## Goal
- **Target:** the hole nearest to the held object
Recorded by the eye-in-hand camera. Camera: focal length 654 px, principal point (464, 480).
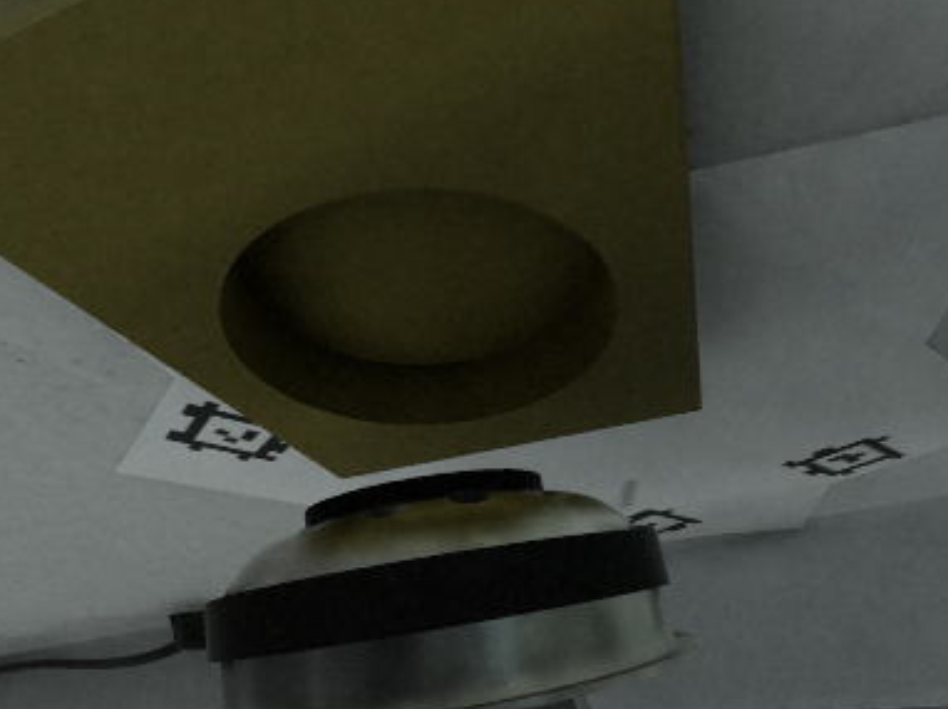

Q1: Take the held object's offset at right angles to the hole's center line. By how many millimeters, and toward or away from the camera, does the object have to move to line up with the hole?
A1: 7.9 mm away from the camera.
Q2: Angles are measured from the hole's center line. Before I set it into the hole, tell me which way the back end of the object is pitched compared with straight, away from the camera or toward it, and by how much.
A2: Away from the camera by 11°
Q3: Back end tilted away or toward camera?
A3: away
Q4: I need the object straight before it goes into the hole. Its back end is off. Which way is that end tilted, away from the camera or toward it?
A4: Away from the camera.
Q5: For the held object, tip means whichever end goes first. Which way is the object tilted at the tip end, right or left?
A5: Left
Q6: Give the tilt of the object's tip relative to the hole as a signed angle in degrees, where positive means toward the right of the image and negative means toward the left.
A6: -7°
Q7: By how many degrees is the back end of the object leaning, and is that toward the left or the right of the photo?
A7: 7°, toward the right.
